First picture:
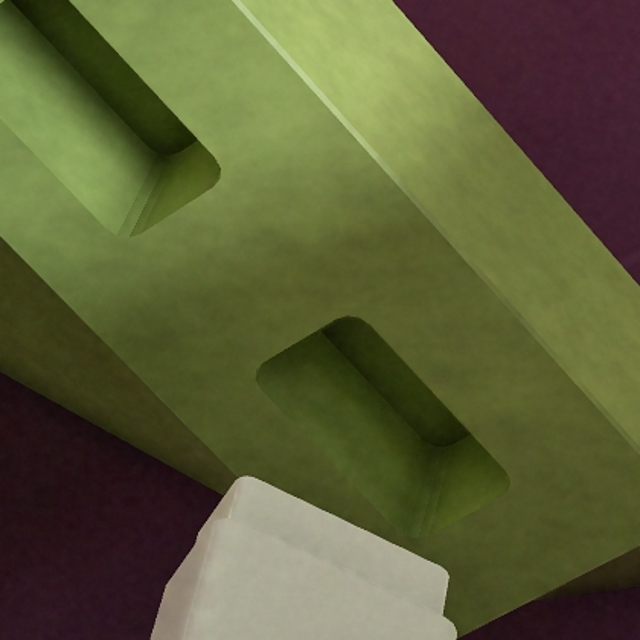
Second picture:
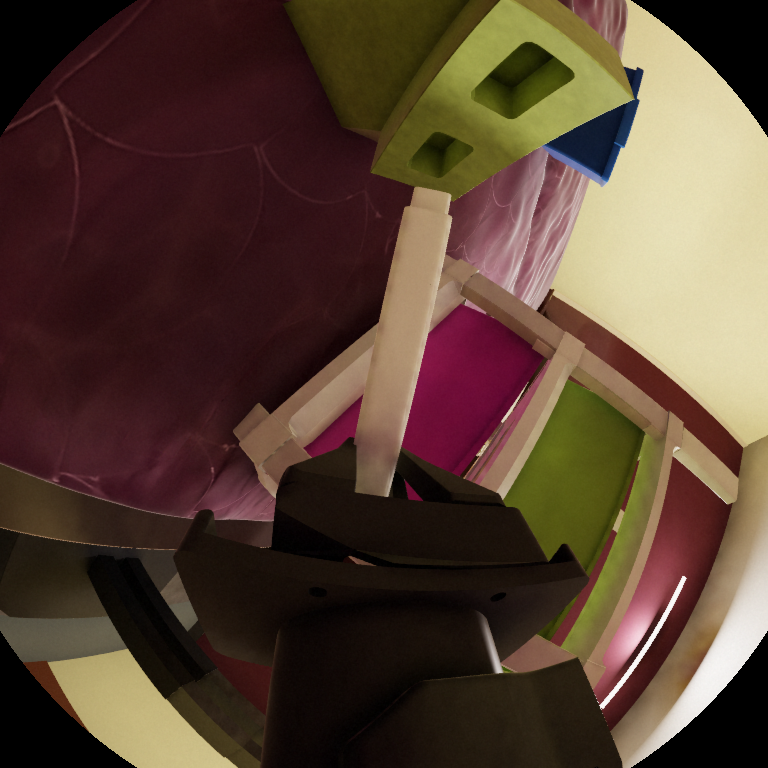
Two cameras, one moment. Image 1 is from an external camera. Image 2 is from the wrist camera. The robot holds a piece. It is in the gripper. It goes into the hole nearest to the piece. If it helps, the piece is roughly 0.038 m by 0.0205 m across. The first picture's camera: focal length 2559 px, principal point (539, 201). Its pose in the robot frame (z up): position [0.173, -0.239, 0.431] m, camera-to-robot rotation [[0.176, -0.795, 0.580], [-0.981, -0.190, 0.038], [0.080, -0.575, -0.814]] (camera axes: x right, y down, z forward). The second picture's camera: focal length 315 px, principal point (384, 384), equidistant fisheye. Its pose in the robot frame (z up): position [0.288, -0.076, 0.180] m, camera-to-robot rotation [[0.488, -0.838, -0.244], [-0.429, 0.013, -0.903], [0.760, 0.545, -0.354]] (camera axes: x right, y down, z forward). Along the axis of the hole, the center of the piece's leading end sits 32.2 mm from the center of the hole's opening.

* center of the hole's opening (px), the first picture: (383, 430)
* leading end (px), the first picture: (323, 557)
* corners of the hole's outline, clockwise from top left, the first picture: (245, 373), (354, 308), (520, 486), (411, 545)
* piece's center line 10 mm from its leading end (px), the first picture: (311, 608)
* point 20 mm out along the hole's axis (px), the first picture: (357, 514)
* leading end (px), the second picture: (430, 204)
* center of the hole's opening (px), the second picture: (438, 157)
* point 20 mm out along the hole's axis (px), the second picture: (432, 187)
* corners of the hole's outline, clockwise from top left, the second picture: (435, 129), (476, 148), (439, 179), (404, 166)
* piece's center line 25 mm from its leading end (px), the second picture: (420, 252)
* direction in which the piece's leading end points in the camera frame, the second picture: [0.21, -0.96, -0.17]
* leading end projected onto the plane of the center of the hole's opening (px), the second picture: (439, 153)
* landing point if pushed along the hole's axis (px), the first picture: (366, 418)
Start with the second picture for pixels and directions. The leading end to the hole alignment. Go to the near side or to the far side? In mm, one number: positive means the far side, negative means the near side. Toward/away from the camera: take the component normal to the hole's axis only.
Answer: 3.2
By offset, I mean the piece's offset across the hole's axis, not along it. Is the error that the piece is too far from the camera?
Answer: No
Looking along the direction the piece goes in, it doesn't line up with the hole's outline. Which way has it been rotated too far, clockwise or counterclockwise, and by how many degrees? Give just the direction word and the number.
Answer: counterclockwise 21
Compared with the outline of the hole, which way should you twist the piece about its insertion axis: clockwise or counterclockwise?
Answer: Twist it clockwise.
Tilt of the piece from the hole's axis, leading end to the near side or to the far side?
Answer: near side
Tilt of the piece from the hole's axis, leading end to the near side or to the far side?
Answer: near side
